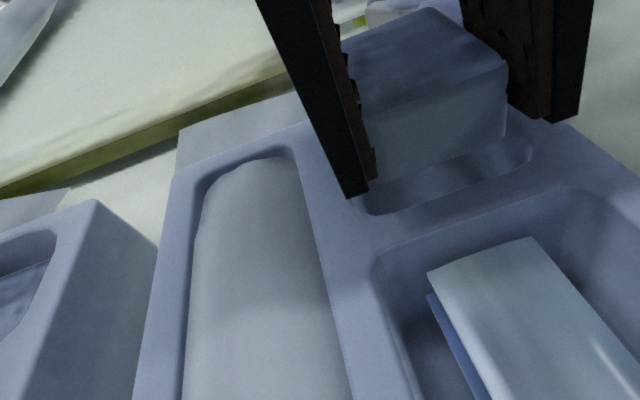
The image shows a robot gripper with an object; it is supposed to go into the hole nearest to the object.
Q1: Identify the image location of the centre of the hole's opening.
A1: (418, 139)

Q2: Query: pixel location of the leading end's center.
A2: (410, 124)

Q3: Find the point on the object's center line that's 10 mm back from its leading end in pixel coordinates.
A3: (404, 86)

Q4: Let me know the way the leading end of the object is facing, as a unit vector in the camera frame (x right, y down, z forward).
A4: [0.29, 0.66, 0.70]

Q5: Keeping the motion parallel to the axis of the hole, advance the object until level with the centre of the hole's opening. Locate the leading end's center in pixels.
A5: (413, 137)

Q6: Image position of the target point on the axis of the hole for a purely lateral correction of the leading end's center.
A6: (415, 127)

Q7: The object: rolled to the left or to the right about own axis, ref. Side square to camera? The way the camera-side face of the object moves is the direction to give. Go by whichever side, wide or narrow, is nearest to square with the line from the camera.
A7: Right

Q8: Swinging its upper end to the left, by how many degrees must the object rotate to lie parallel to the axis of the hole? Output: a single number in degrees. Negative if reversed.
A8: 1

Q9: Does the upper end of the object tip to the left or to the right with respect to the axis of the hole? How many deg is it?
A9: 1° right

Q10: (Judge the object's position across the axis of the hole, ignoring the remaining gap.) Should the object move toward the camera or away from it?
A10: toward

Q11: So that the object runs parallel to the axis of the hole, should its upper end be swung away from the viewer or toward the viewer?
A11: Away

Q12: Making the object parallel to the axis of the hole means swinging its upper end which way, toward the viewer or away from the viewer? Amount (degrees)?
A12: 2° away

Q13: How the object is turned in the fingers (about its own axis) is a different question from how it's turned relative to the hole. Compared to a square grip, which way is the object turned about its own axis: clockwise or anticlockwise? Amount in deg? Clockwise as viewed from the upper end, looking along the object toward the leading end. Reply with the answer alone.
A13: 1° anticlockwise
